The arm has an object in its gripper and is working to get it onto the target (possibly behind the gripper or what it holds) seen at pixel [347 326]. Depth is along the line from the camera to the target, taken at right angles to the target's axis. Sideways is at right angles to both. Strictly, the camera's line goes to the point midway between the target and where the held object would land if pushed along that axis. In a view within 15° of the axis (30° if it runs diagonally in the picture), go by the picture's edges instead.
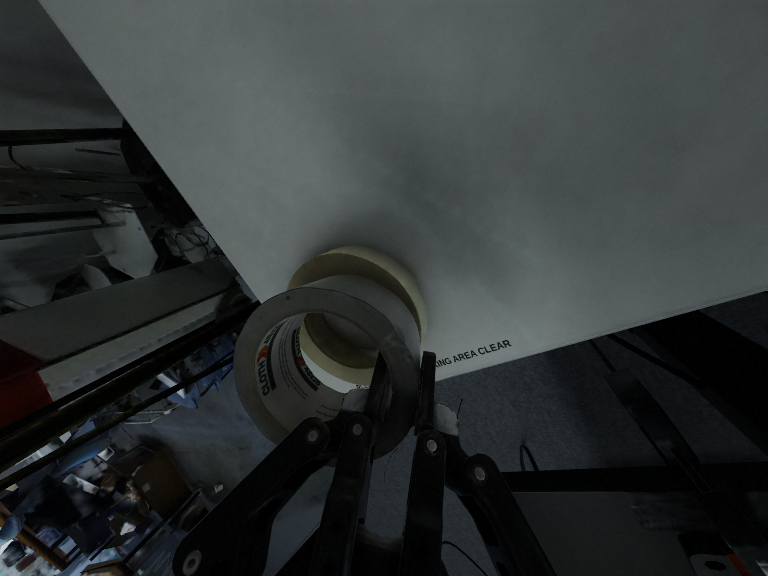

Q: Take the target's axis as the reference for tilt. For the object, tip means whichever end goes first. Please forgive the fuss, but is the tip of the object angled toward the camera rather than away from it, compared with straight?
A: No
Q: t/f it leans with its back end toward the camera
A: true
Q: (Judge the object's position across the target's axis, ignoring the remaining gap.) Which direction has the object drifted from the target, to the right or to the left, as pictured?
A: It has drifted to the right.
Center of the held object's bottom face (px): (348, 345)
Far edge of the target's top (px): (315, 366)
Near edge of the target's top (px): (390, 273)
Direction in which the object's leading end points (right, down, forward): [0.16, -0.17, 0.97]
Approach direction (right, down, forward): [0.31, -0.36, 0.88]
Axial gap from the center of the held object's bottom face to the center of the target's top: 16 mm
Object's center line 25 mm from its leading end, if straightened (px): (331, 367)
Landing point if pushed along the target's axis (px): (358, 333)
